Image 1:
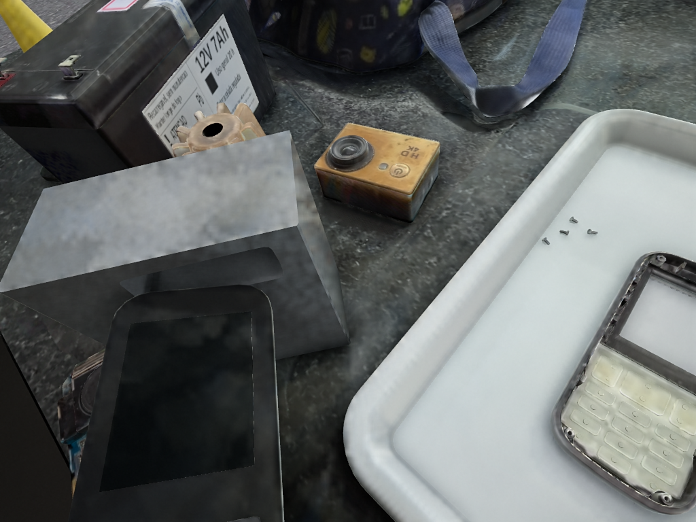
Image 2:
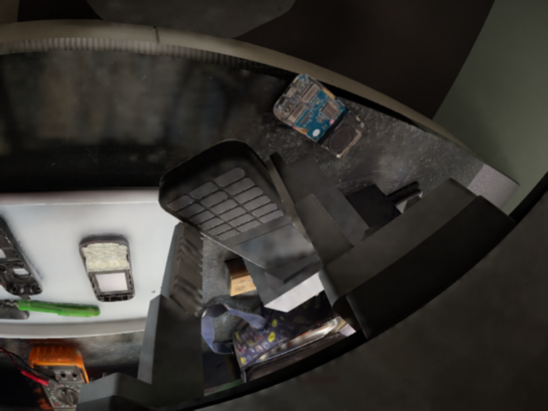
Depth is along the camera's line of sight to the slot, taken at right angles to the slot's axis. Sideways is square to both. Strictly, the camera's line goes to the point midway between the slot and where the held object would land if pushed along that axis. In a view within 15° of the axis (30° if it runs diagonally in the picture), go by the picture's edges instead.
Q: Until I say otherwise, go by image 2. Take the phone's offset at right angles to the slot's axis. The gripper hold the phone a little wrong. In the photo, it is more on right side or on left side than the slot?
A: Right side

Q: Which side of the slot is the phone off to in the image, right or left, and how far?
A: Right, 1 mm

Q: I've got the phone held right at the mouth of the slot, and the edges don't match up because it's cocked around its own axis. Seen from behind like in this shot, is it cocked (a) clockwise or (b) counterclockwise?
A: a

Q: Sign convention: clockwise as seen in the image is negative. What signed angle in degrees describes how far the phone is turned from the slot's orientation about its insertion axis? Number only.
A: -16.1

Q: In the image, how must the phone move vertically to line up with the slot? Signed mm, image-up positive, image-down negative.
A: -7 mm

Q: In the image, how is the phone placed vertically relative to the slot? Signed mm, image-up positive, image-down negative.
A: +7 mm

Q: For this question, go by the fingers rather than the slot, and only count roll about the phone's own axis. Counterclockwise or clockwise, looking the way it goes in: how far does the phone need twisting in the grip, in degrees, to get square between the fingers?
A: counterclockwise, 13.8 degrees

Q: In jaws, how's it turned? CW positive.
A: +13.8°
